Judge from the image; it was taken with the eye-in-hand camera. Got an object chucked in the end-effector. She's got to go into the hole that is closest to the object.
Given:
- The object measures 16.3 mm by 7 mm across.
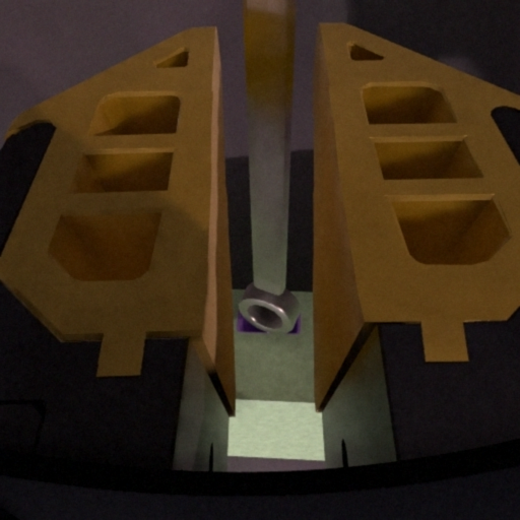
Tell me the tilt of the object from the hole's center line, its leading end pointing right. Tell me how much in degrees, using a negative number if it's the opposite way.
-0.7

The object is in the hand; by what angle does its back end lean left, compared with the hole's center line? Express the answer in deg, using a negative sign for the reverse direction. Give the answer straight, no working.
-0.7

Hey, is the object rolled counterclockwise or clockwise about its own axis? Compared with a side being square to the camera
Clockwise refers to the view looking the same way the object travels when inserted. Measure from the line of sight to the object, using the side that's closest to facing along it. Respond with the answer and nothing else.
Clockwise

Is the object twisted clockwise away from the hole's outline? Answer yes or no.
Yes
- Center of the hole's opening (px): [268, 321]
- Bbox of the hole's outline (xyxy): [238, 308, 298, 333]
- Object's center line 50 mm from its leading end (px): [269, 205]
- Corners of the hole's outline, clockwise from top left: [240, 308], [298, 310], [297, 333], [238, 331]

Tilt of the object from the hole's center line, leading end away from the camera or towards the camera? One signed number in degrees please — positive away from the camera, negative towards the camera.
1.2
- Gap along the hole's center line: 1.8 mm
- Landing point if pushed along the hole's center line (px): [269, 326]
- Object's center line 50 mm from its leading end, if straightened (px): [267, 201]

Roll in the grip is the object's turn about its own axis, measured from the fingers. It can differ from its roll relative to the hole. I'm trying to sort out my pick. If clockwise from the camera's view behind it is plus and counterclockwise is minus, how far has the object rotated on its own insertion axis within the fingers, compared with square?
24.8°

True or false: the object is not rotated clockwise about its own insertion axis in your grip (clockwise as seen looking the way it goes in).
False
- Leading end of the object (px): [269, 322]
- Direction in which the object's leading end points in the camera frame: [0.01, 0.60, 0.80]

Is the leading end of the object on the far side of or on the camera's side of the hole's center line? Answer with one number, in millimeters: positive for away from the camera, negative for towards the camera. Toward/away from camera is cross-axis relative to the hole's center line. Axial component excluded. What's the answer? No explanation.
-1.7
